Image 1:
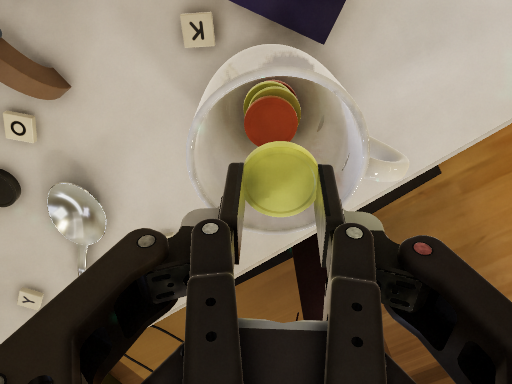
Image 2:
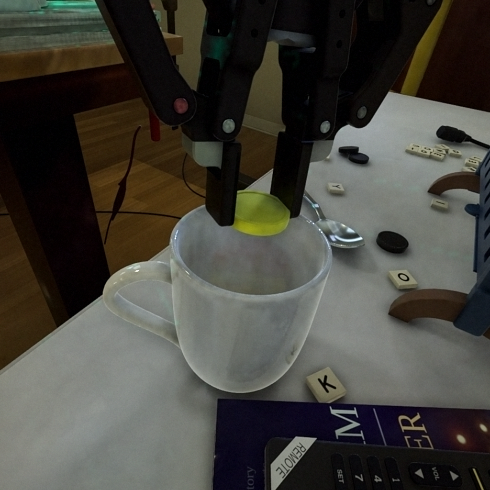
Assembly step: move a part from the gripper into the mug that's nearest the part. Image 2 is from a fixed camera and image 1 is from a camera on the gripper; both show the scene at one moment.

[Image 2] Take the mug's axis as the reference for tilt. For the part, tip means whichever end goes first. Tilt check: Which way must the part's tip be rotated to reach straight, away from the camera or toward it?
The tip must be rotated 2° away from the camera.
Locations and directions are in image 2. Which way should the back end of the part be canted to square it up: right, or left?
It should be canted left.
